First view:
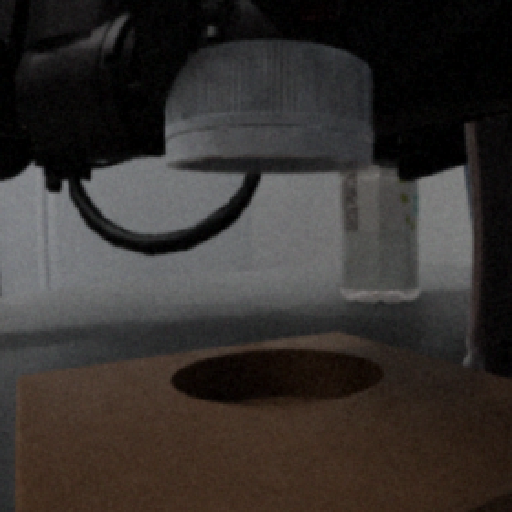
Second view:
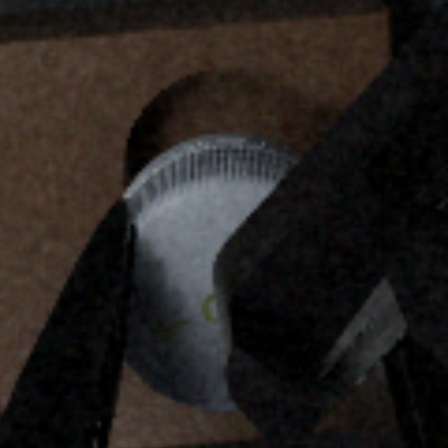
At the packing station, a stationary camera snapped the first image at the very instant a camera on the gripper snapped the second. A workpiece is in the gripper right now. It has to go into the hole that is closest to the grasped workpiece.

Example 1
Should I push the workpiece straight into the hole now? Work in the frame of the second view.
Not yet. Swing the workpiece's rear end 4° closer to the camera, pivoting on its leading end. Then push it straight in.
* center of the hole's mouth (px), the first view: [277, 371]
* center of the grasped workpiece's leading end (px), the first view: [268, 166]
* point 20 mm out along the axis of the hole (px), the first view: [272, 240]
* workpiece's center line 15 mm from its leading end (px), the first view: [269, 69]
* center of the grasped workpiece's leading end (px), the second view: [229, 243]
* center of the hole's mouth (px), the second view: [227, 170]
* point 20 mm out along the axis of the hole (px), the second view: [229, 213]
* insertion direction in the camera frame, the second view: [-0.07, -0.12, 0.99]
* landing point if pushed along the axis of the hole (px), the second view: [226, 171]
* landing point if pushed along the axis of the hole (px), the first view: [276, 372]
